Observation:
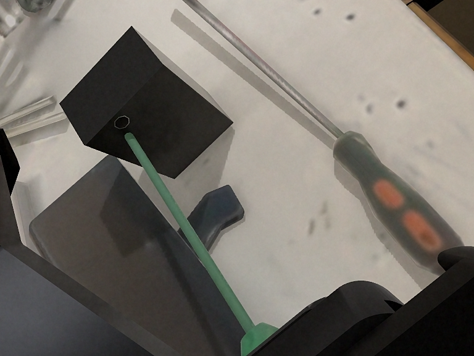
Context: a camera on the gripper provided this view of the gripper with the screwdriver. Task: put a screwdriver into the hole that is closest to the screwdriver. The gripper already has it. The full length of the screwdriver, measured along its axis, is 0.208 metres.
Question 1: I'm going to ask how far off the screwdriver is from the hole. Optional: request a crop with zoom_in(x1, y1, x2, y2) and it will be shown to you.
zoom_in(80, 70, 180, 170)
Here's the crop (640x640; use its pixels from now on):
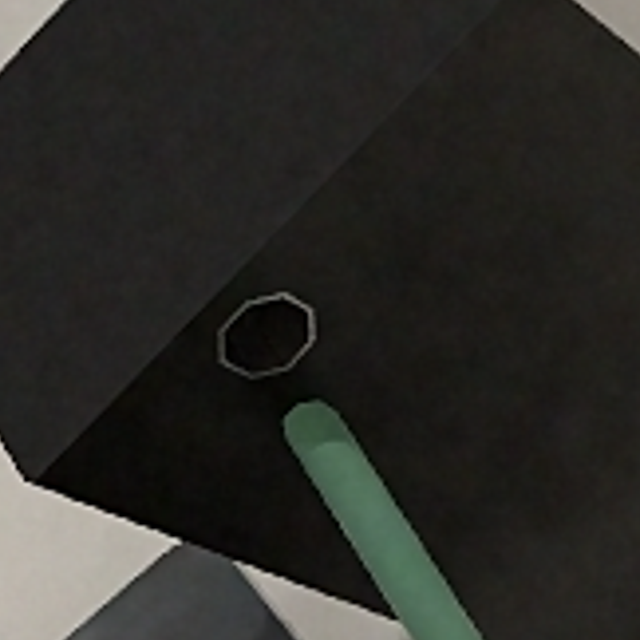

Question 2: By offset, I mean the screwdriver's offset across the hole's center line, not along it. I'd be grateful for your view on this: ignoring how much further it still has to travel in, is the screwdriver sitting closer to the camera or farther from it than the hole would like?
farther

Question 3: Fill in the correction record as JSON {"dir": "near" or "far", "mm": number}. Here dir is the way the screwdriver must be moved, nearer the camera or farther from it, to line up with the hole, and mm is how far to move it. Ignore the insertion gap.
{"dir": "near", "mm": 9.8}

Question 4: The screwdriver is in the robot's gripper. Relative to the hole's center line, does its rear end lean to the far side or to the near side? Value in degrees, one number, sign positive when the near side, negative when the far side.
11

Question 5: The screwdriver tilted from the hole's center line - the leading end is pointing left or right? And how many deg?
1° right

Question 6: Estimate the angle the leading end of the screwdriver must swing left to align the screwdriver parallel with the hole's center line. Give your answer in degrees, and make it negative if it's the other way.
1
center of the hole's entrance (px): [268, 336]
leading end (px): [311, 423]
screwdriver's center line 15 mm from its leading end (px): [378, 529]
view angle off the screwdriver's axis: 42°
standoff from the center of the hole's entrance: 2.1 mm
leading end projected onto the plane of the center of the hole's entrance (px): [300, 406]
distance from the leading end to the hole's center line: 9.8 mm
